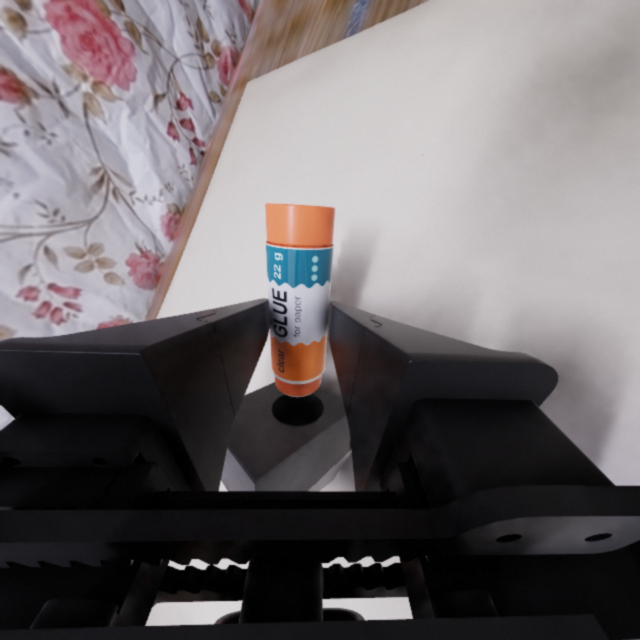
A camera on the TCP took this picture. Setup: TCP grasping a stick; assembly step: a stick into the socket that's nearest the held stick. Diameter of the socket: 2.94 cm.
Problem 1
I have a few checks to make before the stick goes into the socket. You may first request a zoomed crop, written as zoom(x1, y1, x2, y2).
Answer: zoom(120, 140, 430, 450)
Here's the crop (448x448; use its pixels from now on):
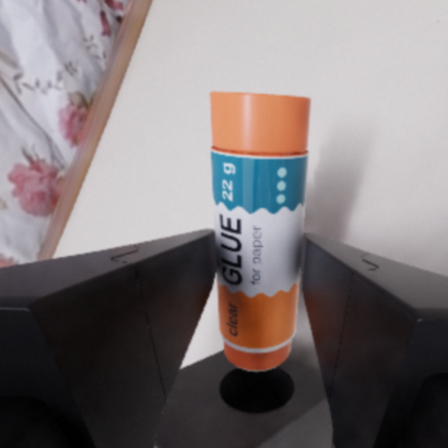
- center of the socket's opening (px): [257, 385]
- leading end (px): [257, 351]
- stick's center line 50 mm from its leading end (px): [259, 230]
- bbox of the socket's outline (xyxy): [219, 363, 294, 413]
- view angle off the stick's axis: 49°
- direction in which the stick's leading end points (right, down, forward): [-0.05, 0.90, 0.43]
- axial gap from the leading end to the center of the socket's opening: 14 mm
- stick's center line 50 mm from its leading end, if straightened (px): [260, 224]
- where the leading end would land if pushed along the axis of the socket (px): [256, 382]
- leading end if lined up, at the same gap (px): [257, 354]
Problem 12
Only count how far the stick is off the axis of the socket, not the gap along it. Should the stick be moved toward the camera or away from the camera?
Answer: toward the camera
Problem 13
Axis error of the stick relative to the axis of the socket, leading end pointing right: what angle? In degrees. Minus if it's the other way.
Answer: 0
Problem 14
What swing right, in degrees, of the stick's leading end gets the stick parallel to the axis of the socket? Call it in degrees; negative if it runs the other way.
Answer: 0
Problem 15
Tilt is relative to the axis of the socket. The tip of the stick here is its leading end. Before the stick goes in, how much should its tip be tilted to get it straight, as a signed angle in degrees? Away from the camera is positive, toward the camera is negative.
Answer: -8°
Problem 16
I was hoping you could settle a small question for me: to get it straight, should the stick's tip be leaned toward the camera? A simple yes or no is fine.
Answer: Yes
